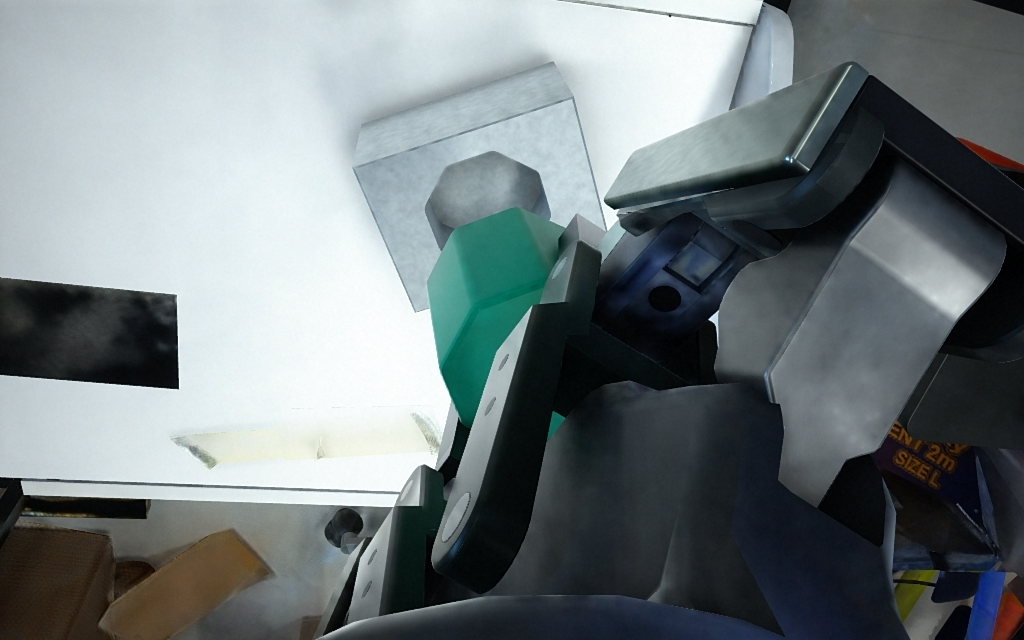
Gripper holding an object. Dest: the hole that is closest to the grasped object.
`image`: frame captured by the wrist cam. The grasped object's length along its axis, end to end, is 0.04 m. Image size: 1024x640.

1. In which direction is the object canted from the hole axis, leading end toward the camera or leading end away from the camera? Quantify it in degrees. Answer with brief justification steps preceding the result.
Leading end at [509, 283]
10 mm back along its center line: [515, 302]
If it were straight, that would be at [512, 304]
The difference has a component of 1.3 px toward the camera
At about 3.59 px/mm, that's 1.3 / 3.59 = 0.4 mm
Its back end leans asin(0.4 / 10) = 2° that way, so its leading end points away from the camera
Answer: 2° away
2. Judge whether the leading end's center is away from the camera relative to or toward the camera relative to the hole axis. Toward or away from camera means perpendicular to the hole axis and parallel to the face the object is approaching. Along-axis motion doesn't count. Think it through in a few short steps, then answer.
Leading end at [509, 283], hole at [489, 212]
Gap along the axis ≈ 73.7 mm
Pushed straight in, it lands at [488, 175]
Its miss has a component of 36.7 px toward the camera
Scale that way ≈ 2.79 px/mm
Offset = 36.7 / 2.79 = 13.2 mm
Answer: Toward
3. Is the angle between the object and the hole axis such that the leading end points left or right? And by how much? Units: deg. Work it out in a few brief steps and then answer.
Leading end at [509, 283]
10 mm back along its center line: [515, 302]
If it were straight, that would be at [512, 304]
The difference has a component of 3.2 px right
At about 4.19 px/mm, that's 3.2 / 4.19 = 0.8 mm
Its back end leans asin(0.8 / 10) = 5° that way, so its leading end points left
Answer: 5° left
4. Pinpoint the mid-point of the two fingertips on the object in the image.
[549, 327]
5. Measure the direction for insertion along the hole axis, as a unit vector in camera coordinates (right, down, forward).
[-0.10, -0.52, 0.85]
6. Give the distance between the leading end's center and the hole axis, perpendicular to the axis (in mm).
13.3
